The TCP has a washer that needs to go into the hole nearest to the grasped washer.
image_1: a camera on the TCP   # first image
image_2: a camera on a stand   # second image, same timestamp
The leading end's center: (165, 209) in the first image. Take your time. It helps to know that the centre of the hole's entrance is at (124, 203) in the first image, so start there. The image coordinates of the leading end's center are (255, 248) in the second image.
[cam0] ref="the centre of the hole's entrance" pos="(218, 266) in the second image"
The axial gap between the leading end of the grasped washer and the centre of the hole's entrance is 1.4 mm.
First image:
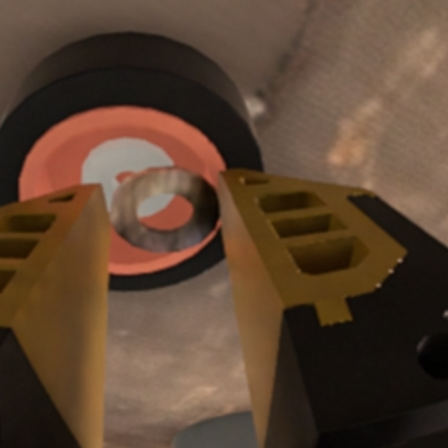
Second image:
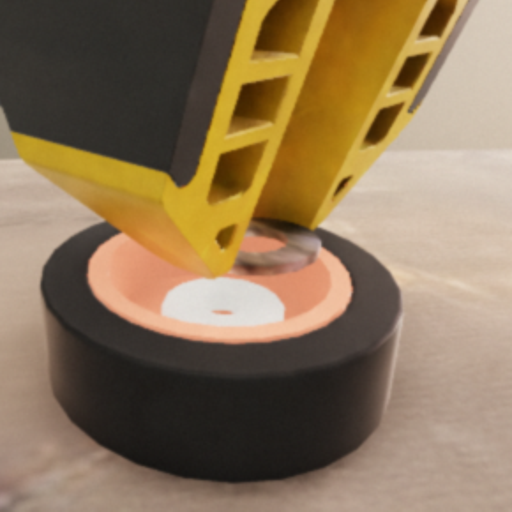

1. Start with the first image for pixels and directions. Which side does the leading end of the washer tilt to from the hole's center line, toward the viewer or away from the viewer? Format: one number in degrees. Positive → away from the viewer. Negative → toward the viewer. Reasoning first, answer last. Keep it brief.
If it were straight, the washer would be seen about 43° from end-on
It's seen about 40° from end-on
Its rear end leans 43 - 40 = 3° toward the viewer, so its leading end points away from the viewer
Answer: 3
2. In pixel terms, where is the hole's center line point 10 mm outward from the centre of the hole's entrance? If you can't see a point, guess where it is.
(123, 232)
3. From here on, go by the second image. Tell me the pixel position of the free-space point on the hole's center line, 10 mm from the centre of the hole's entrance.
(220, 218)
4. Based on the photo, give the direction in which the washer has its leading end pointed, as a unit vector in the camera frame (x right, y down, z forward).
[0.03, 0.93, 0.36]
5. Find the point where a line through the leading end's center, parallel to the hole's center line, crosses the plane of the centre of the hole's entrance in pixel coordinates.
(254, 254)
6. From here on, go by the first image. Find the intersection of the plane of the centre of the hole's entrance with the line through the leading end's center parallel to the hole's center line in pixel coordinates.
(165, 205)
